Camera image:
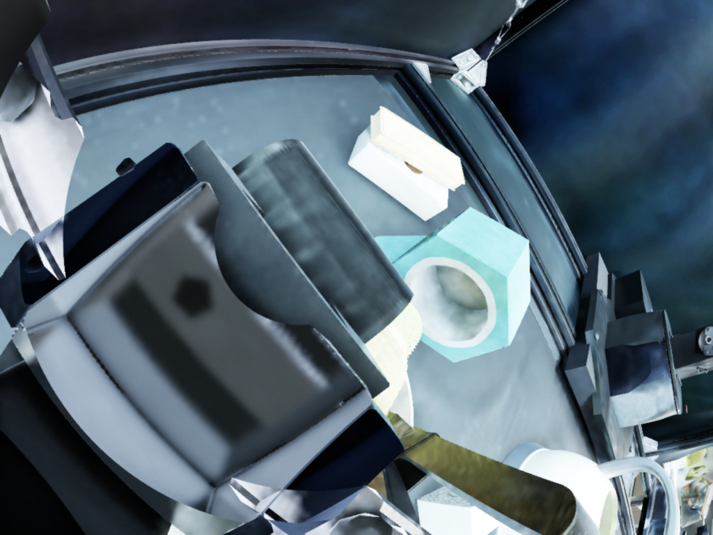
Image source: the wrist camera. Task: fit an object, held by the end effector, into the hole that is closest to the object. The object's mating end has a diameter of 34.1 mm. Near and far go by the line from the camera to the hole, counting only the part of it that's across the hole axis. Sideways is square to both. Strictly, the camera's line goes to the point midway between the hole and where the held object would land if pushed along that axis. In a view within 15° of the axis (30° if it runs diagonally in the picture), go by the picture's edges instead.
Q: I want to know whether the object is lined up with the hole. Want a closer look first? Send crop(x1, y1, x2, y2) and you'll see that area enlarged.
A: crop(320, 160, 550, 390)
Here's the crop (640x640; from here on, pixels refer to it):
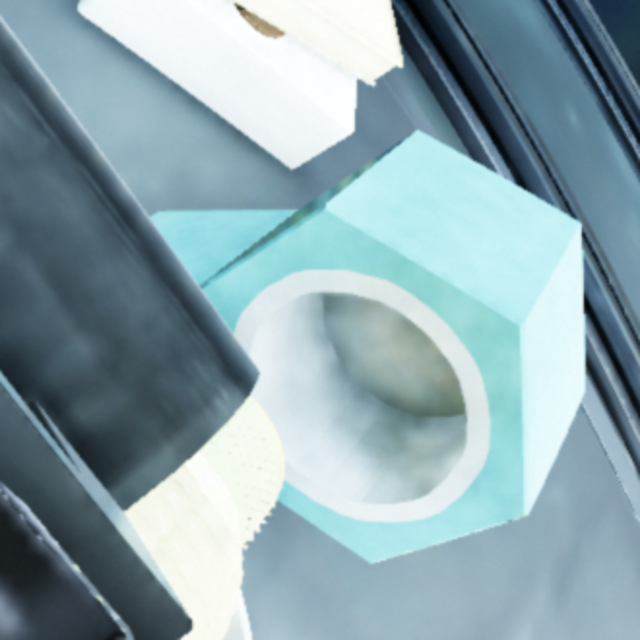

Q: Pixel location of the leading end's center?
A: (198, 443)

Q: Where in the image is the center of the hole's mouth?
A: (352, 403)

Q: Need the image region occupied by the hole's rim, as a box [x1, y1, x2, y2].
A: [248, 292, 467, 504]

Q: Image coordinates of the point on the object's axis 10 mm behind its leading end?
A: (160, 487)

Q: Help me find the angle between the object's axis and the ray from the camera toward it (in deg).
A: 45

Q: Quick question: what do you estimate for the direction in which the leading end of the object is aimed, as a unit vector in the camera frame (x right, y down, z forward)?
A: [0.54, -0.42, 0.73]

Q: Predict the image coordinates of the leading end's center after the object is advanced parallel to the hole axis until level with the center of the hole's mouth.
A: (279, 365)

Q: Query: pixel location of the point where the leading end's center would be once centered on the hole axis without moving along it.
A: (278, 489)

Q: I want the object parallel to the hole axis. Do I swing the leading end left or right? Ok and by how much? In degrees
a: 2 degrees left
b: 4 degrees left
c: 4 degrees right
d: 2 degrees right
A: c

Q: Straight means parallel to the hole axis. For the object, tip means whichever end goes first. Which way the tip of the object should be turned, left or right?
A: It should be turned to the right.

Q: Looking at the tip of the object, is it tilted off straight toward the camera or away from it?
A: Away

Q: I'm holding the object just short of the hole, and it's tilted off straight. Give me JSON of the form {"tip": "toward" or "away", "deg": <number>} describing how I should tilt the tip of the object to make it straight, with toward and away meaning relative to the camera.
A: {"tip": "toward", "deg": 3}

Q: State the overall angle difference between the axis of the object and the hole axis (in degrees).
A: 5
